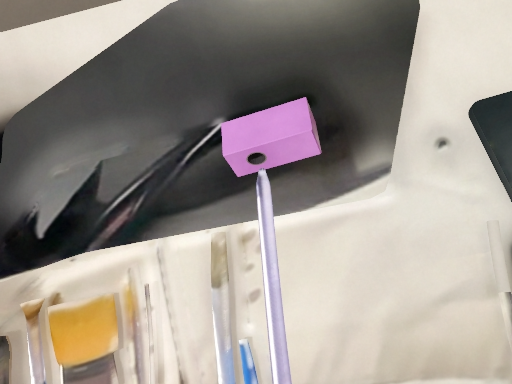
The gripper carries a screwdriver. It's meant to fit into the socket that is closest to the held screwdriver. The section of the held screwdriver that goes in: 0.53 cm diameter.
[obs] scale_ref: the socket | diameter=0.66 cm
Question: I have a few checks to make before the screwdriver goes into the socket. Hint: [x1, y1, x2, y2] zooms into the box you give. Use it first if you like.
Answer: [180, 120, 300, 240]
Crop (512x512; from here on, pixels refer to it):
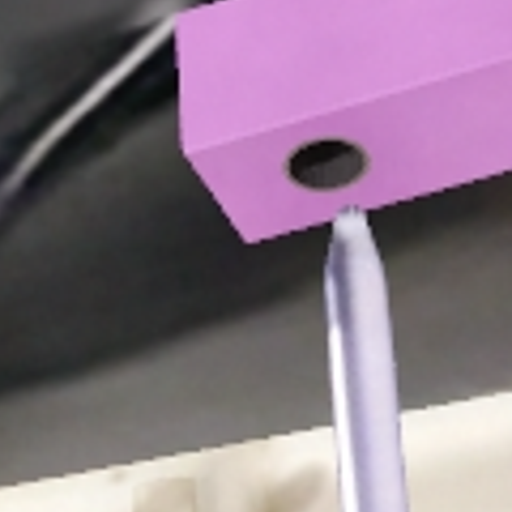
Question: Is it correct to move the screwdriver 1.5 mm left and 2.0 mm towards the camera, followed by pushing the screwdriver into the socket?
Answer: Yes. It's already straight, so go ahead.
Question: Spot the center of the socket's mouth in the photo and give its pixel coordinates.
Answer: [326, 164]
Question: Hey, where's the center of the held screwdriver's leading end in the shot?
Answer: [349, 213]
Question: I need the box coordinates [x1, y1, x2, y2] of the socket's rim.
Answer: [288, 140, 365, 188]
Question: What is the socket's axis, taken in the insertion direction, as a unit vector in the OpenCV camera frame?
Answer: [-0.08, -0.82, 0.56]
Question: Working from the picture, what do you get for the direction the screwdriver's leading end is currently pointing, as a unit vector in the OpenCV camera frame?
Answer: [-0.07, -0.83, 0.55]
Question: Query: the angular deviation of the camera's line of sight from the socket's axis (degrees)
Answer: 52°
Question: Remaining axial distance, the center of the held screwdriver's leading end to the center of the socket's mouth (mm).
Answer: 3.9 mm
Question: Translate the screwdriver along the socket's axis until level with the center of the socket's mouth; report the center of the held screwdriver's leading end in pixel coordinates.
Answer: [345, 177]
